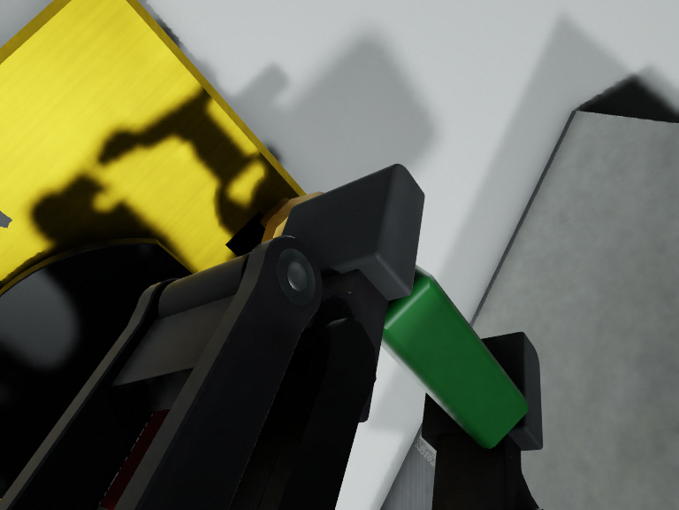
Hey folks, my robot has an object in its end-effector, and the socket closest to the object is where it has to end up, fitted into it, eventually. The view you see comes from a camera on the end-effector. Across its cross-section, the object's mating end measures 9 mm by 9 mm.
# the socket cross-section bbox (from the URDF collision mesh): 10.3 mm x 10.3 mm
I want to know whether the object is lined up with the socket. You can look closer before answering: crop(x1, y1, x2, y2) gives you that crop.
crop(180, 90, 380, 290)
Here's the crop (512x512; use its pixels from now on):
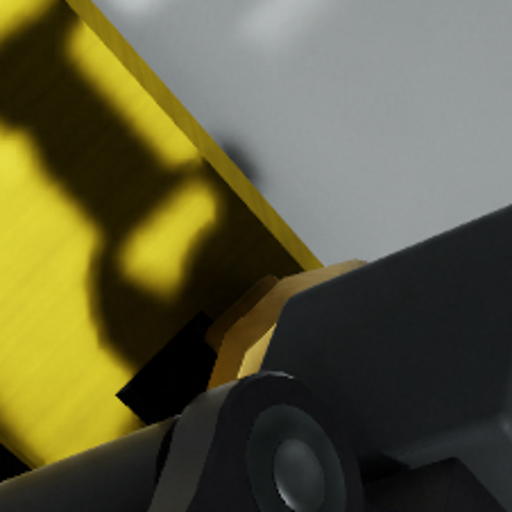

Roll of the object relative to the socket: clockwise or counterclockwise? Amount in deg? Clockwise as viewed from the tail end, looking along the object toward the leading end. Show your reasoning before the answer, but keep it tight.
Across its leading end, its midline runs from (225,356) to (284,300)
Matched to the socket, that would run from (226,356) to (284,300)
So it's rolled about 1° clockwise
So: 1 degree clockwise

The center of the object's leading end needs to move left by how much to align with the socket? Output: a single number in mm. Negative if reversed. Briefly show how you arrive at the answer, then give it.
Leading end at (255,328), socket at (197,390)
Gap along the axis ≈ 1.0 mm
Pushed straight in, it lands at (251,325)
Its miss has a component of 57.6 px right
Scale that way ≈ 9.72 px/mm
Offset = 57.6 / 9.72 = 5.9 mm
So: 5.9

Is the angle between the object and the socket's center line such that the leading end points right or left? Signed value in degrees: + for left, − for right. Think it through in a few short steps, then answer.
Leading end at (255,328)
10 mm back along its center line: (290,358)
If it were straight, that would be at (291,357)
The difference has a component of 1.1 px left
At about 10.2 px/mm, that's 1.1 / 10.2 = 0.1 mm
Its tail end leans asin(0.1 / 10) = 1° that way, so its leading end points right
So: -1

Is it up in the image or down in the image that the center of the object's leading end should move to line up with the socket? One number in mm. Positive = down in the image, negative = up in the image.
6.0

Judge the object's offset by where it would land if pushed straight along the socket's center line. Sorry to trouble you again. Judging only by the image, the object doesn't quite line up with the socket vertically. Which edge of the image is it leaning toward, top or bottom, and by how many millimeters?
Top, 6.0 mm

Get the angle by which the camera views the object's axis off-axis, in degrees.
25

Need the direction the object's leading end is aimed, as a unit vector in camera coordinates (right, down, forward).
[-0.42, -0.33, 0.84]
